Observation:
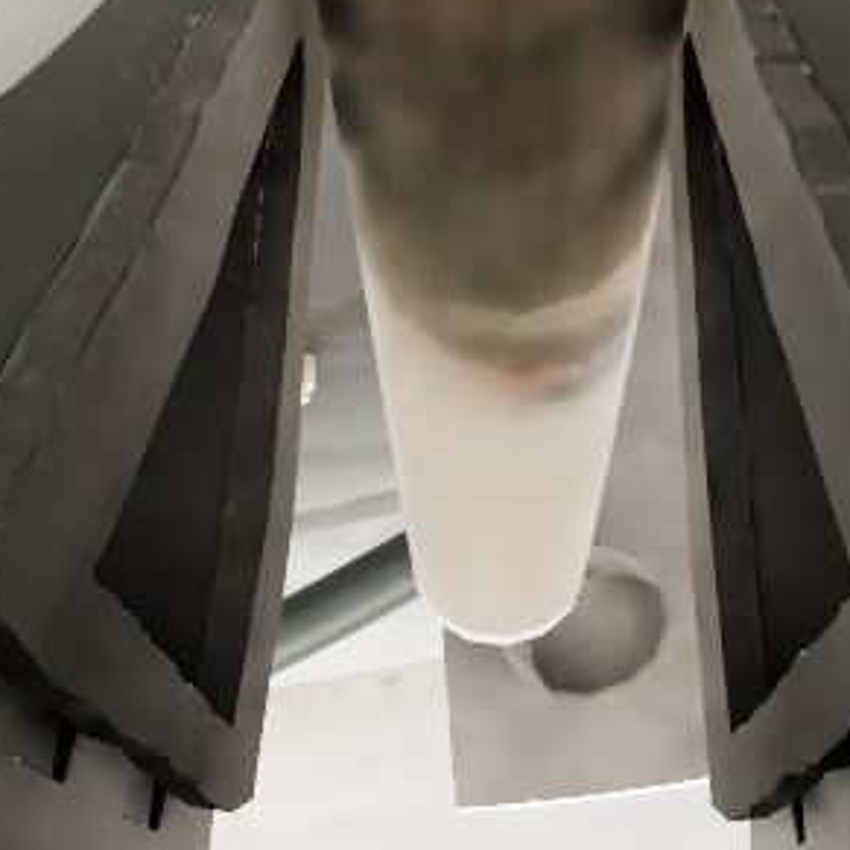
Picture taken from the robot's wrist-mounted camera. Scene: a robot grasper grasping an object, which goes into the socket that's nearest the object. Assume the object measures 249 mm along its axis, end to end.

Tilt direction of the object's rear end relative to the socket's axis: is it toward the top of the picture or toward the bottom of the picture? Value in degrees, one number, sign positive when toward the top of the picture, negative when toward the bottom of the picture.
2
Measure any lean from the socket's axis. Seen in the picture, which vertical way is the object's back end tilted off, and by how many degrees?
Up, 2°
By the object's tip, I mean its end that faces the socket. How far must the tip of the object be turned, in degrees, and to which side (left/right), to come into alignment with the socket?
12 degrees, right
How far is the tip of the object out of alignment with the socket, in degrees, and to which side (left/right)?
12 degrees, left
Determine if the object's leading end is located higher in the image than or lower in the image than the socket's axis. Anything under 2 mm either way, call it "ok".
Higher
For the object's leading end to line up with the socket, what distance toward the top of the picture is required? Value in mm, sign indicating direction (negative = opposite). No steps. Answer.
-6.5
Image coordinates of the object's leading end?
[499, 570]
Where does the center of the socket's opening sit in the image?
[580, 619]
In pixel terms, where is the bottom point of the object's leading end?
[499, 645]
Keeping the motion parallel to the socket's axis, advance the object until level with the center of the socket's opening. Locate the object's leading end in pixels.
[519, 587]
